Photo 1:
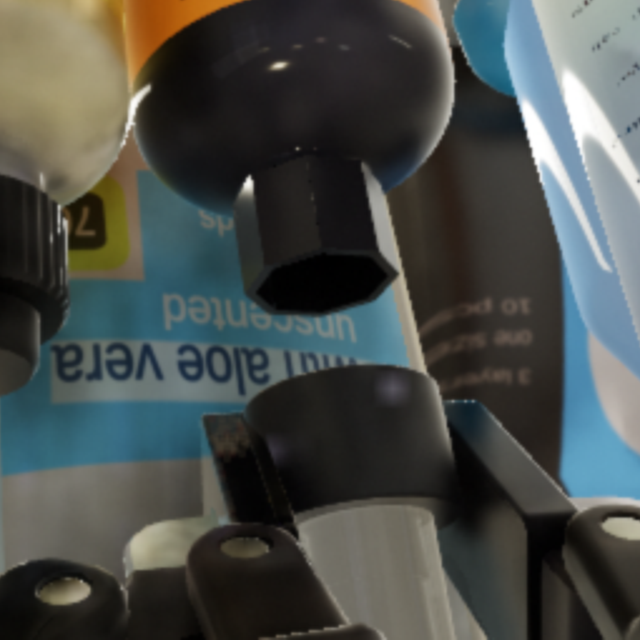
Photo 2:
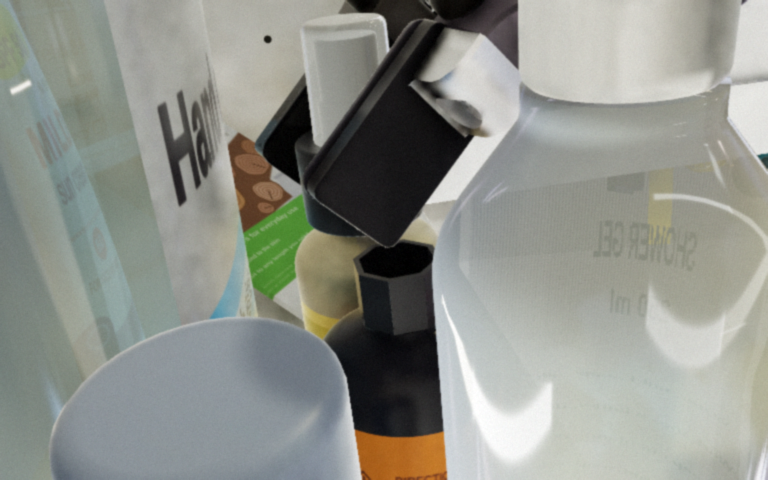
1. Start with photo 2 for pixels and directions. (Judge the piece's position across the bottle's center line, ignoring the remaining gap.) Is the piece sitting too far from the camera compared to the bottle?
No
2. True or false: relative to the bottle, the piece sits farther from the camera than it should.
False
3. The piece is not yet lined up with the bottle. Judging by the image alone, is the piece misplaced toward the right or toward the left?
Toward the left
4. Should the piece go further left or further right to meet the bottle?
right
